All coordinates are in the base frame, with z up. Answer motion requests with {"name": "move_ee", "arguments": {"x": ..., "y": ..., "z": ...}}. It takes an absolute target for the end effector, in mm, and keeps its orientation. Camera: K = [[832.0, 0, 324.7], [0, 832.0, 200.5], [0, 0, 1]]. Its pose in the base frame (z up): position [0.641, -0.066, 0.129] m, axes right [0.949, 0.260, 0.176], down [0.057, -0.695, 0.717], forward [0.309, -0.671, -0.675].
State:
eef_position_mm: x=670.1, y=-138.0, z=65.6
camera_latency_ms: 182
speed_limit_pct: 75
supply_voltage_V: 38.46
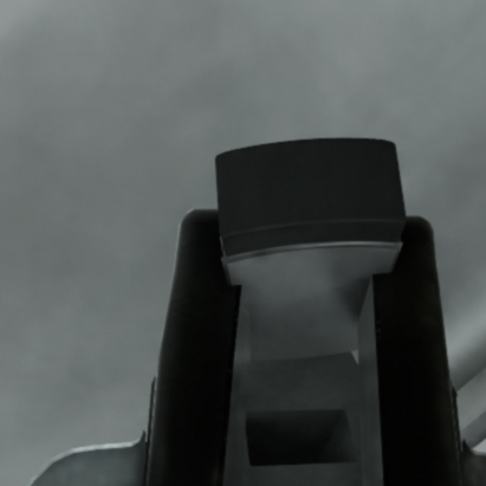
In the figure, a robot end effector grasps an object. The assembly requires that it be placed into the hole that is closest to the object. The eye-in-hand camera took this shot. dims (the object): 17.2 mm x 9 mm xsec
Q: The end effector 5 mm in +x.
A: {"name": "move_ee", "arguments": {"x": 675.1, "y": -138.0, "z": 65.6}}
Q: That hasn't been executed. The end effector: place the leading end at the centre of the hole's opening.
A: {"name": "move_ee", "arguments": {"x": 674.6, "y": -160.5, "z": 71.0}}
